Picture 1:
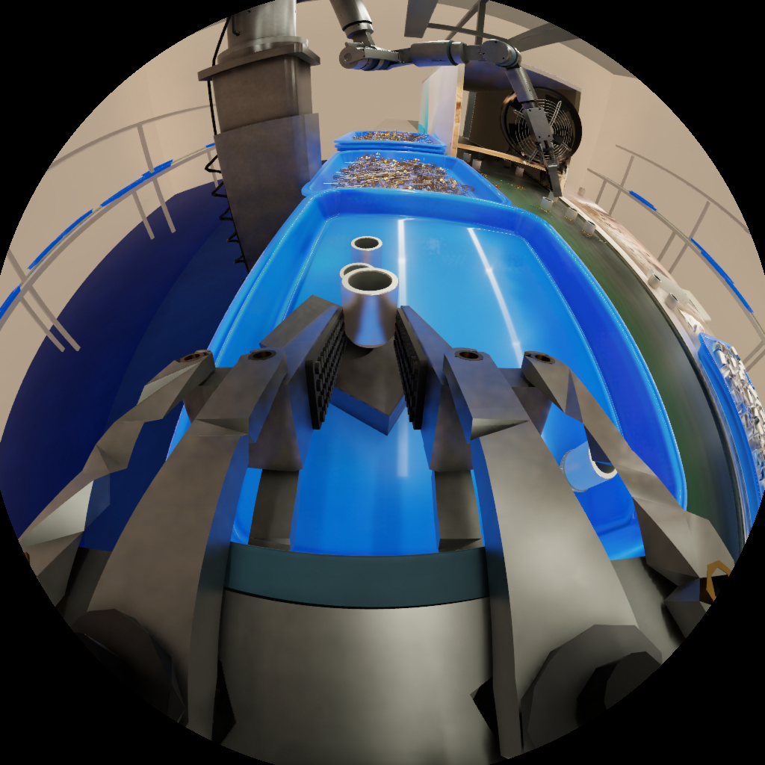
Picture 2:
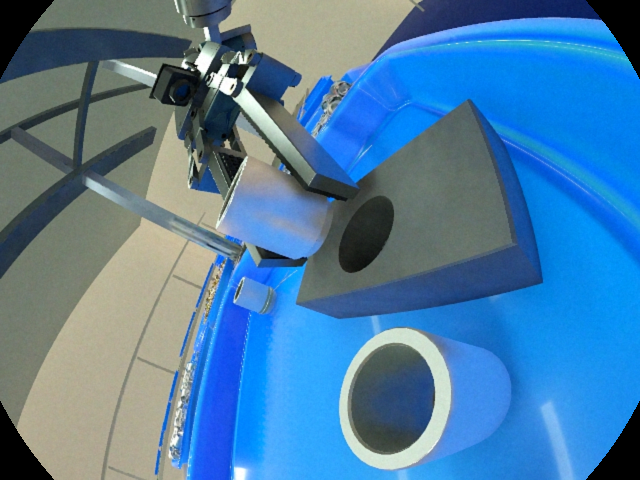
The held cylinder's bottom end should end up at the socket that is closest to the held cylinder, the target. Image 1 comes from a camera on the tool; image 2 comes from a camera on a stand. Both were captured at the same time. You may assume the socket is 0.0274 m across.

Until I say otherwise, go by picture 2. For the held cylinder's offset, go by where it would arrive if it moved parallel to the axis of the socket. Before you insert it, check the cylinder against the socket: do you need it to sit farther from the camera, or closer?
Closer
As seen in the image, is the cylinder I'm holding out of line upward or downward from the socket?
downward
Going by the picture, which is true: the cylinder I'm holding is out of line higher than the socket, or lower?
lower
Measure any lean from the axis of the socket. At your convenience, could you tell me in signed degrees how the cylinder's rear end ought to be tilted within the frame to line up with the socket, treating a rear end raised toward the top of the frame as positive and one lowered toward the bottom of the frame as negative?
+3°
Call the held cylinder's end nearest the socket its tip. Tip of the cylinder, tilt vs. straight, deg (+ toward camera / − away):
-6°
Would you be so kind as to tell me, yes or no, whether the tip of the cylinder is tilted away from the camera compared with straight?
Yes
